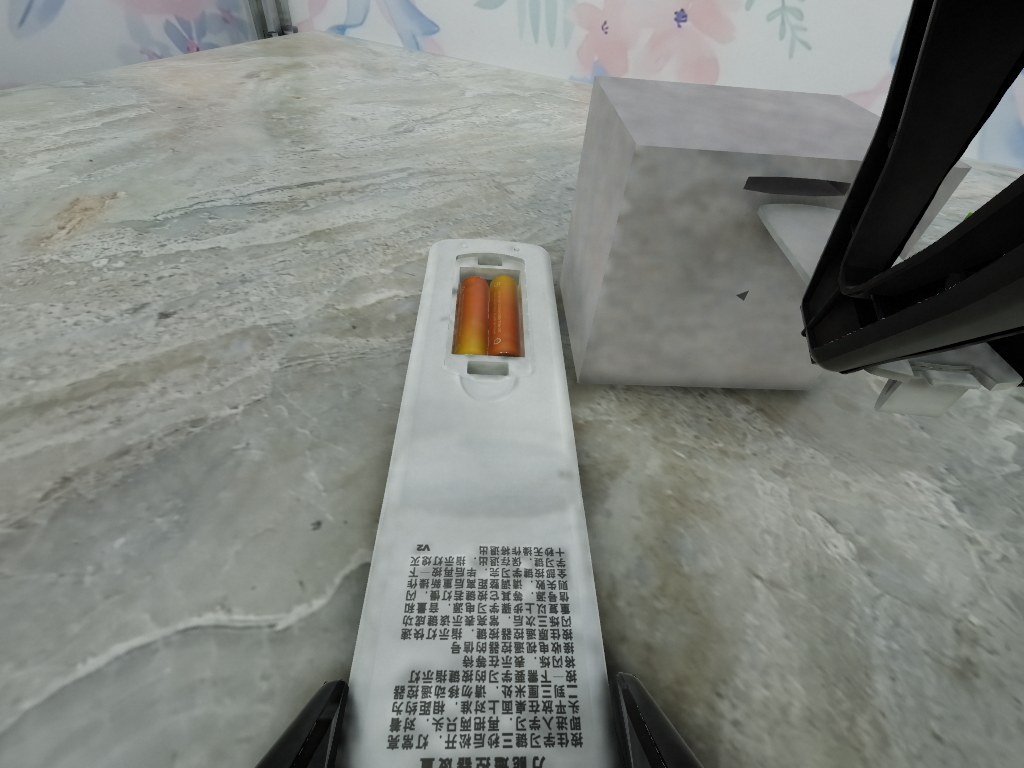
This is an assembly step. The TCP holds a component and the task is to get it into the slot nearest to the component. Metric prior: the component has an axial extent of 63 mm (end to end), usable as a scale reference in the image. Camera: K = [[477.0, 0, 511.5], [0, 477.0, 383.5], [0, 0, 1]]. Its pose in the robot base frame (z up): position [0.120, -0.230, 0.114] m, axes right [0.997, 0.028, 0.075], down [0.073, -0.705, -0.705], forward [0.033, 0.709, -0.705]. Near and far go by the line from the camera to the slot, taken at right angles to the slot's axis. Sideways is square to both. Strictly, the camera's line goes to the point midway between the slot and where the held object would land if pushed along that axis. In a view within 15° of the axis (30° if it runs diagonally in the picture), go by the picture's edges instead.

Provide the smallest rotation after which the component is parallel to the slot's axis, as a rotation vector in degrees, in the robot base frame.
[0, 0, 5]

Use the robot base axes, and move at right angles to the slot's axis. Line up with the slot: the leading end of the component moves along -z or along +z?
+z

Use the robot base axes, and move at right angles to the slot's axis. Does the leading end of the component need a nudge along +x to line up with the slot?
No

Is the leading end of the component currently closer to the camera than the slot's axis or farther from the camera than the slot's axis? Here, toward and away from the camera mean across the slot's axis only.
Farther

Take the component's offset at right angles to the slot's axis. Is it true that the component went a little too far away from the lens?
Yes

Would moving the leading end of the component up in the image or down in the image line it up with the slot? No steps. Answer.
Up

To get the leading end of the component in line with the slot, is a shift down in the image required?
No

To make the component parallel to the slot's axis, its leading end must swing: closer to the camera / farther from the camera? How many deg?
5° closer

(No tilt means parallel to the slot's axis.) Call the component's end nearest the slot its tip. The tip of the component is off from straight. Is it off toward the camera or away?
away
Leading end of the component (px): (803, 209)
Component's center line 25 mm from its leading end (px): (847, 261)
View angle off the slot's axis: 38°
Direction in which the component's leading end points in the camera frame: [0.06, -0.70, 0.71]
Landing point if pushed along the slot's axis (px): (798, 205)
